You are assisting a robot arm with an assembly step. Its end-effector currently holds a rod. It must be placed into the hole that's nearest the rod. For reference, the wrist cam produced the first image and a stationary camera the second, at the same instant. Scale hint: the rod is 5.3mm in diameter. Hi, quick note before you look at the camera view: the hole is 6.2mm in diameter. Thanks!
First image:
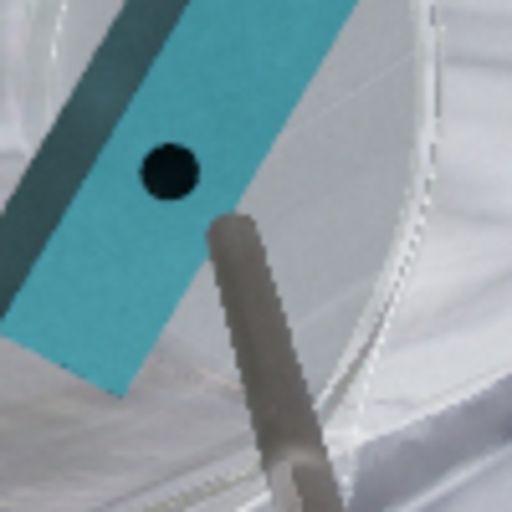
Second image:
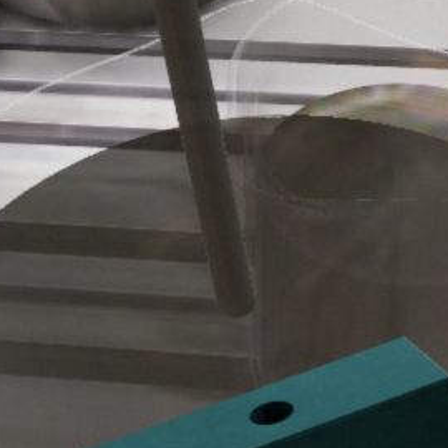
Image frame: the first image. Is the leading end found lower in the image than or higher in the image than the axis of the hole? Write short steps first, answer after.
Leading end at (230, 231), hole at (169, 172)
Gap along the axis ≈ 12.2 mm
Pushed straight in, it lands at (221, 204)
Its miss has a component of 33.9 px down in the image
Scale that way ≈ 9.3 px/mm
Offset = 33.9 / 9.3 = 3.6 mm
Final answer: lower
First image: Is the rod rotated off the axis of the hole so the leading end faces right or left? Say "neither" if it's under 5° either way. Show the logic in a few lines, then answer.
Leading end at (230, 231)
50 mm back along its center line: (278, 401)
If it were straight, that would be at (278, 368)
The difference has a component of 0.1 px left
At about 11.84 px/mm, that's 0.1 / 11.84 = 0.0 mm
Its back end leans asin(0.0 / 50) = 0° that way
Final answer: neither
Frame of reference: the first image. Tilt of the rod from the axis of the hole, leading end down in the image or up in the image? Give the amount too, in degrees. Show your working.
Leading end at (230, 231)
50 mm back along its center line: (278, 401)
If it were straight, that would be at (278, 368)
The difference has a component of 33.0 px down in the image
At about 11.42 px/mm, that's 33.0 / 11.42 = 2.9 mm
Its back end leans asin(2.9 / 50) = 3° that way, so its leading end points up in the image
Final answer: 3° up
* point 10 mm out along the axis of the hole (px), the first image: (175, 193)
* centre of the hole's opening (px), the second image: (271, 412)
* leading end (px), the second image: (239, 316)
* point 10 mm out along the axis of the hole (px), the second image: (255, 348)
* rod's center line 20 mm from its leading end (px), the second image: (210, 178)
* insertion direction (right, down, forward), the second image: [0.23, 0.89, 0.39]
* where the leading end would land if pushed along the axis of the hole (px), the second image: (259, 393)
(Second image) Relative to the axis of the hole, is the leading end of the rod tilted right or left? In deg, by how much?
2° left
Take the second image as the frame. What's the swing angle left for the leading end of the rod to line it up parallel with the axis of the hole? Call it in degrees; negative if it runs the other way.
-2
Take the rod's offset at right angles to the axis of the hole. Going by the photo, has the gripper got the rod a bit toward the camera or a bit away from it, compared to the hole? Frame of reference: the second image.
A bit away from the camera, 6.4 mm.
